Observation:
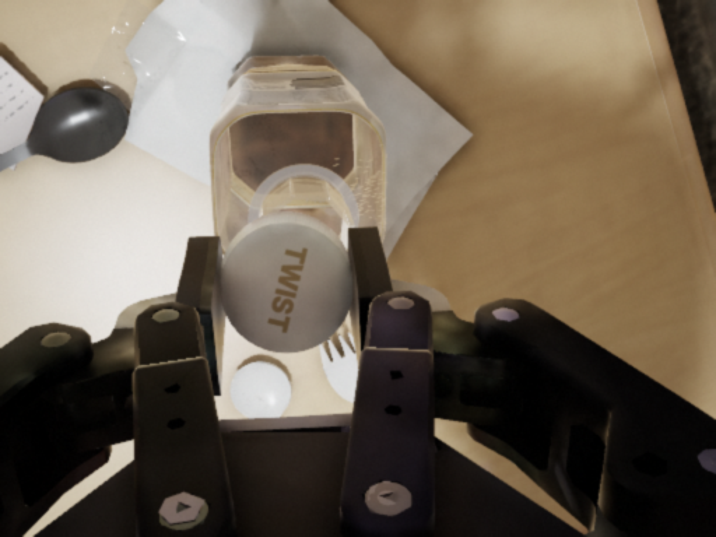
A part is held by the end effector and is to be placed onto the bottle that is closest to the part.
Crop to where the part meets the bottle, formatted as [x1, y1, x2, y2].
[130, 160, 400, 430]
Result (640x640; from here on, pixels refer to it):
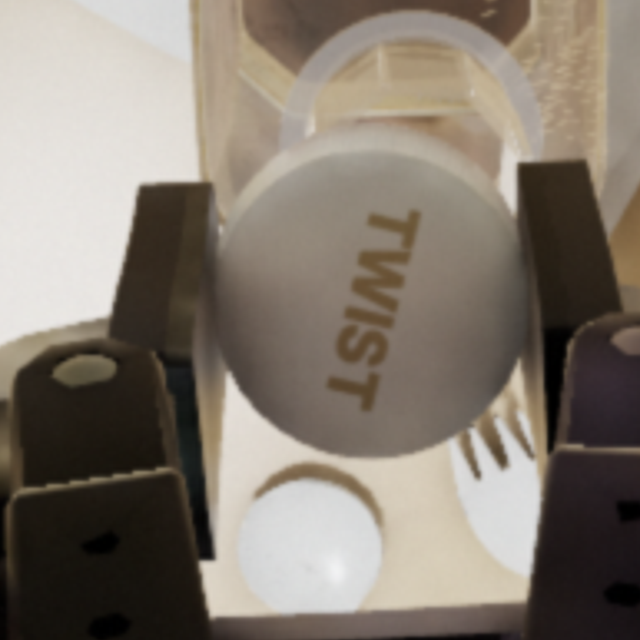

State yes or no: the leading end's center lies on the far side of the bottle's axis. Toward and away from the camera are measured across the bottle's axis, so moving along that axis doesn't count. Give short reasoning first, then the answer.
Leading end at (370, 276), bottle at (420, 191)
Gap along the axis ≈ 20.9 mm
Pushed straight on, it lands at (367, 212)
Its miss has a component of 16.5 px to the far side
Scale that way ≈ 8.3 px/mm
Offset = 16.5 / 8.3 = 2.0 mm
So: yes

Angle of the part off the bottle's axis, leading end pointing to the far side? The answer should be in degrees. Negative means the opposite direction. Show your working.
Leading end at (370, 276)
20 mm back along its center line: (370, 301)
If it were straight, that would be at (374, 351)
The difference has a component of 47.5 px to the near side
At about 9.87 px/mm, that's 47.5 / 9.87 = 4.8 mm
Its rear end leans asin(4.8 / 20) = 14° that way, so its leading end points to the far side
So: 14
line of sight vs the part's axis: 7°
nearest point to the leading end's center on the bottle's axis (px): (429, 253)
